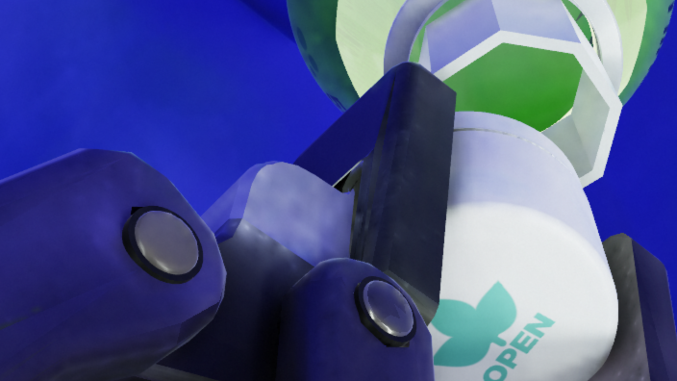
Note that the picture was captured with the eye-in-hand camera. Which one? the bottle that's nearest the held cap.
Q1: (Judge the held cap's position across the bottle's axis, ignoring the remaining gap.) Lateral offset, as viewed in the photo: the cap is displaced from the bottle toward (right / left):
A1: Left
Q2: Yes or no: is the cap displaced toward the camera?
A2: No
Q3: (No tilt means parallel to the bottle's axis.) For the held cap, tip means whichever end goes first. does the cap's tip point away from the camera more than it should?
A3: no
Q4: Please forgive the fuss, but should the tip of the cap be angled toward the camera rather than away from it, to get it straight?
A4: No
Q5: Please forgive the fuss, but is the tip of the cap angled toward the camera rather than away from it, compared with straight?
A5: Yes
